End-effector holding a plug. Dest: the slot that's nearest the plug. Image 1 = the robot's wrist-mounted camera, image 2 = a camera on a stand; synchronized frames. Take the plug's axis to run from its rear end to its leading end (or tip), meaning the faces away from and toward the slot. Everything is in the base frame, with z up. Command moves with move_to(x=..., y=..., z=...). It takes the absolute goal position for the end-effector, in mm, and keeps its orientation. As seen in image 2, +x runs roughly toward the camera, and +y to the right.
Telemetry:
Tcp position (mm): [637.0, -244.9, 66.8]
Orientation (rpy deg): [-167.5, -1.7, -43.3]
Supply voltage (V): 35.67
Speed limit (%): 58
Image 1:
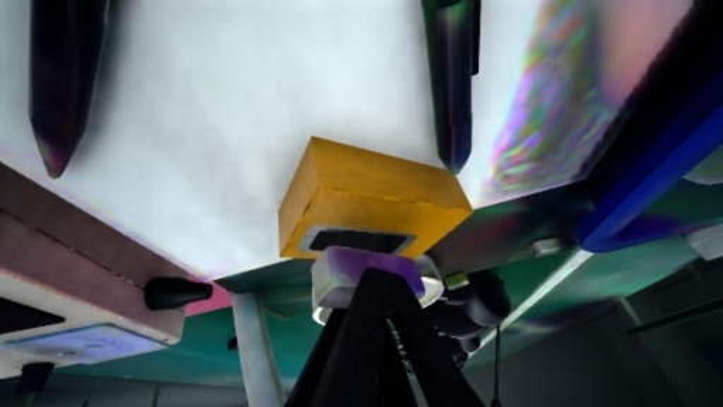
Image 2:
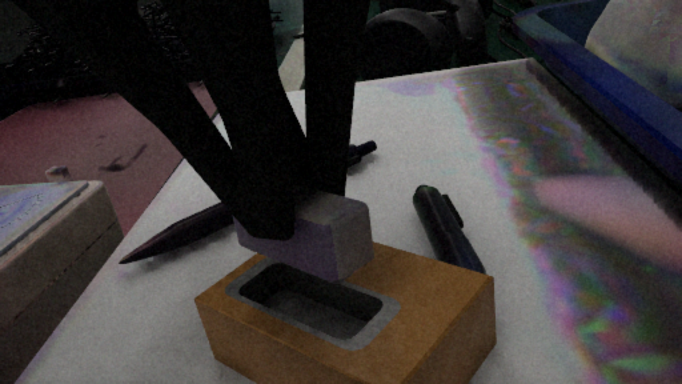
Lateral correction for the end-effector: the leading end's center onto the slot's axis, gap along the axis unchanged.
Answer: move_to(x=641.4, y=-245.8, z=66.8)
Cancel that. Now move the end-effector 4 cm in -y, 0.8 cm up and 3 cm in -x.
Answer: move_to(x=607.0, y=-284.9, z=74.8)
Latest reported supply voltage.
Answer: 35.67 V
